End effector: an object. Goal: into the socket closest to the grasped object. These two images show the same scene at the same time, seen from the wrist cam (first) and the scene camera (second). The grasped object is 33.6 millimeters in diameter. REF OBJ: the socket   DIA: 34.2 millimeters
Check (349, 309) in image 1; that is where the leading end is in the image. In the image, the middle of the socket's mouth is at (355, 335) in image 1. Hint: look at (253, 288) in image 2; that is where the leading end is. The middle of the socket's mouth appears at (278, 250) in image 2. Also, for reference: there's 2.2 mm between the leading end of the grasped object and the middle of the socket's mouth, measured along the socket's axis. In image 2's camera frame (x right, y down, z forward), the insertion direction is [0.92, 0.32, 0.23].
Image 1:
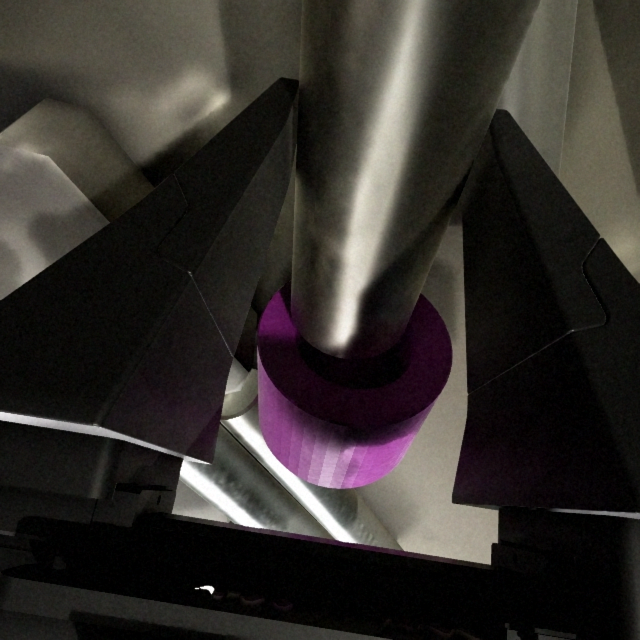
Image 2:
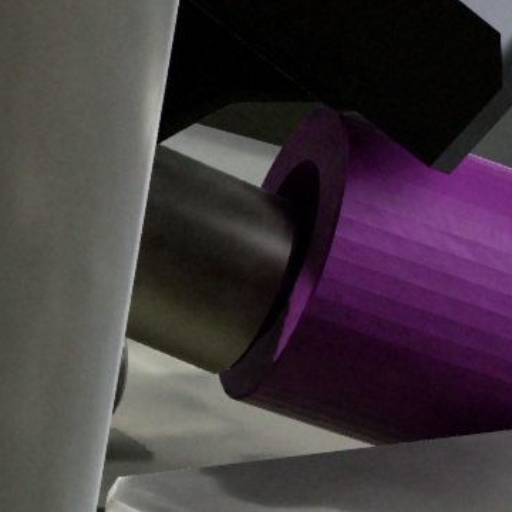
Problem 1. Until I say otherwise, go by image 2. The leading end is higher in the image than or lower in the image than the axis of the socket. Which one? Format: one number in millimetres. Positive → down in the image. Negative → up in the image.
8

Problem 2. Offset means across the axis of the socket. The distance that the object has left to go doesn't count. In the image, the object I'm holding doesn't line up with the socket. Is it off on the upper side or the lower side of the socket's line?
lower

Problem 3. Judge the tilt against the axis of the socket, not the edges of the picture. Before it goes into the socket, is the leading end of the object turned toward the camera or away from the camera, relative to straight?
away

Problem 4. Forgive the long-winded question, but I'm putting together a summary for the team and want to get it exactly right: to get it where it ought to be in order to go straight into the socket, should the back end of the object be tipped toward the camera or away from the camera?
Away

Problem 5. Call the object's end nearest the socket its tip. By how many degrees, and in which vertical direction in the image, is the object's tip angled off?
4° down
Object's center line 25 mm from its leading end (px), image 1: (361, 252)
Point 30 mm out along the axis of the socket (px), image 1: (374, 261)
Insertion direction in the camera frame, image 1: [-0.09, 0.61, 0.79]
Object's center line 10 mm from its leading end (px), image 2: (204, 267)
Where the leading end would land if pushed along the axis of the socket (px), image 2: (265, 292)
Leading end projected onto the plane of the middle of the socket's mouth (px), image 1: (348, 314)

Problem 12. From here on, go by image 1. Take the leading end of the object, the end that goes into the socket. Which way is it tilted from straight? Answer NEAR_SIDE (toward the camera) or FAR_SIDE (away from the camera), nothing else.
FAR_SIDE

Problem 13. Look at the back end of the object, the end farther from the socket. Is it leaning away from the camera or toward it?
Toward it

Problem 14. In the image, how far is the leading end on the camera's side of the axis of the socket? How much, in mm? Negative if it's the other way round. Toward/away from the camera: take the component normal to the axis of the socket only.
-7

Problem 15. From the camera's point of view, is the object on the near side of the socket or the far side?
The far side.
